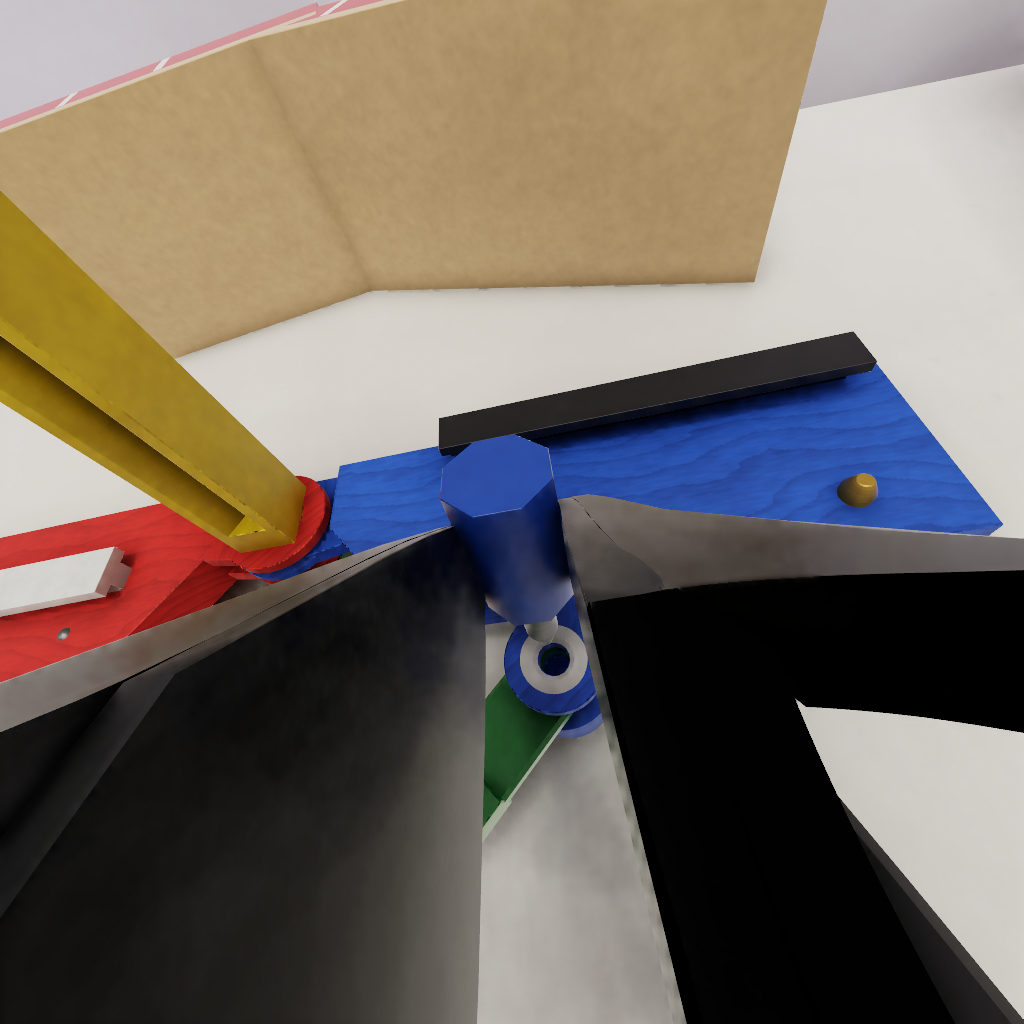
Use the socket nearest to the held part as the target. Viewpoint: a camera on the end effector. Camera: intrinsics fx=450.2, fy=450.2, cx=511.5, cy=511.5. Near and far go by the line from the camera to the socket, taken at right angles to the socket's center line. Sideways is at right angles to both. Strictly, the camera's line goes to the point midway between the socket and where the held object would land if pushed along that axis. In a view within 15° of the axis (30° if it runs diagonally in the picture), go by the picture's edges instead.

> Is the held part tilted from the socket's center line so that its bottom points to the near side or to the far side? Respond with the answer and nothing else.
Near side
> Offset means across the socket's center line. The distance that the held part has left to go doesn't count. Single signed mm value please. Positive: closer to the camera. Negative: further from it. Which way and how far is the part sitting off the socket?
-2.3
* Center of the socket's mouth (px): (553, 658)
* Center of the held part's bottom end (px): (546, 640)
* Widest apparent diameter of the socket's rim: 37 px
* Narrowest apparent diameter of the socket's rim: 36 px
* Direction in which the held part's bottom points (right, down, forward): [0.19, 0.66, 0.72]
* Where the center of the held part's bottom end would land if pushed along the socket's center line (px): (550, 648)
